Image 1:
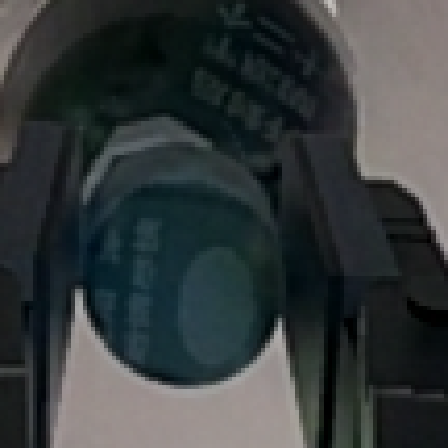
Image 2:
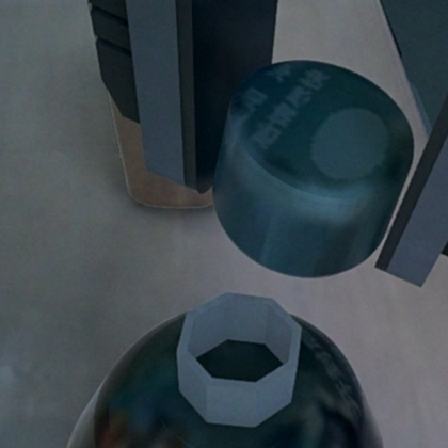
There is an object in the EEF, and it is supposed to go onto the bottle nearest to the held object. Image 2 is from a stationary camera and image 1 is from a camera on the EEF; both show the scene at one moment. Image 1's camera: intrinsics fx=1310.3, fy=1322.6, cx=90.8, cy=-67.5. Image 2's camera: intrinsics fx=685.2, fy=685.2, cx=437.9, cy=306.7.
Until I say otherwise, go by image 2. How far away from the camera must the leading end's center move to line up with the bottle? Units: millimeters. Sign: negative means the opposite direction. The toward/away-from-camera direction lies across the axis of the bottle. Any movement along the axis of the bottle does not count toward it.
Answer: -2.3
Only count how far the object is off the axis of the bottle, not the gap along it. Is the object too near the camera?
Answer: No
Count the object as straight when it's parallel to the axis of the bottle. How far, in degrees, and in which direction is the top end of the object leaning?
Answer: 5° to the right
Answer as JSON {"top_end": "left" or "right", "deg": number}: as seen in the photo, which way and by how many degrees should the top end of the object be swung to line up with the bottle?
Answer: {"top_end": "left", "deg": 5}
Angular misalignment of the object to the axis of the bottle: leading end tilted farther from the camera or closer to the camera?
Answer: farther
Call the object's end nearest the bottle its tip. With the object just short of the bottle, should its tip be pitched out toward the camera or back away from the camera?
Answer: Out toward the camera
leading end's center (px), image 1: [178, 240]
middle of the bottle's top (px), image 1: [149, 204]
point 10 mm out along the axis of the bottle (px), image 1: [143, 226]
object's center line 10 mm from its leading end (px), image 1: [180, 272]
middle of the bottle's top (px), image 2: [241, 338]
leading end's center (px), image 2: [302, 209]
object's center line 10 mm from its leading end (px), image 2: [317, 155]
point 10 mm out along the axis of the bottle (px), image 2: [243, 300]
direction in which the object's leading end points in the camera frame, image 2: [-0.33, 0.55, 0.77]
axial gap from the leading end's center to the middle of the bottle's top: 28.1 mm
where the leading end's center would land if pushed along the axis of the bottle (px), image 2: [286, 330]
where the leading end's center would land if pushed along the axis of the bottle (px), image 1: [192, 175]
